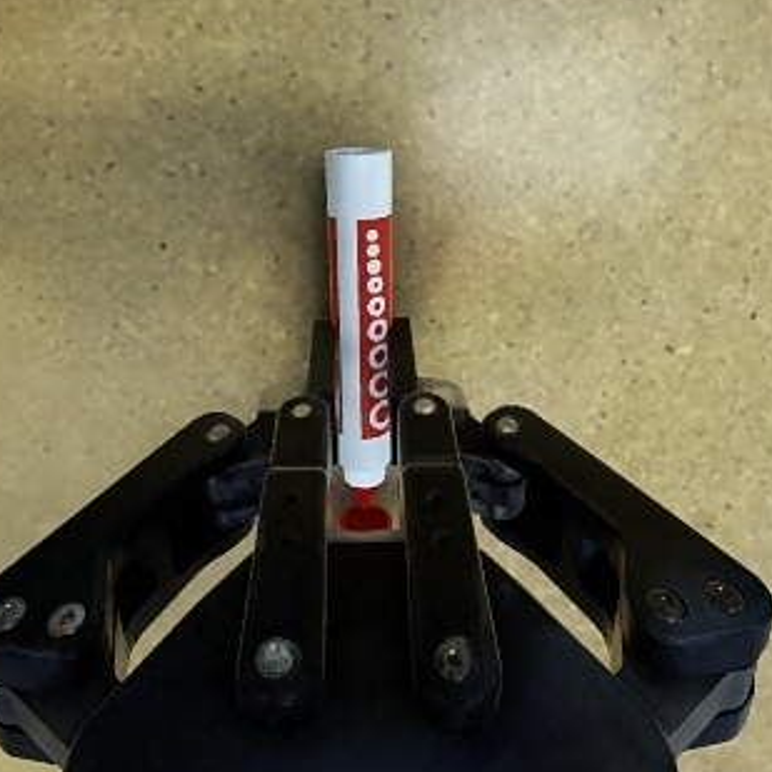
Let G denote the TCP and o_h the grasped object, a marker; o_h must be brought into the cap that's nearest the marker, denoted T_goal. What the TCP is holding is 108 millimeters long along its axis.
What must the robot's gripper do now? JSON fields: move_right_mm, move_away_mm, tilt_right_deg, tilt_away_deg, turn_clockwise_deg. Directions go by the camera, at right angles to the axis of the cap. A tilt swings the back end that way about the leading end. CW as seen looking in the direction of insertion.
{"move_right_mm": 0.0, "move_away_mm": 1.6, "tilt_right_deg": 0, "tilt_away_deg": 0, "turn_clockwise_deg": 0}
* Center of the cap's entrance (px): (365, 520)
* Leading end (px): (365, 505)
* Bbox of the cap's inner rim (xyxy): [344, 506, 387, 535]
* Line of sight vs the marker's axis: 54 degrees
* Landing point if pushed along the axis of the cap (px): (365, 523)
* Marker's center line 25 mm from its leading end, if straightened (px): (362, 428)
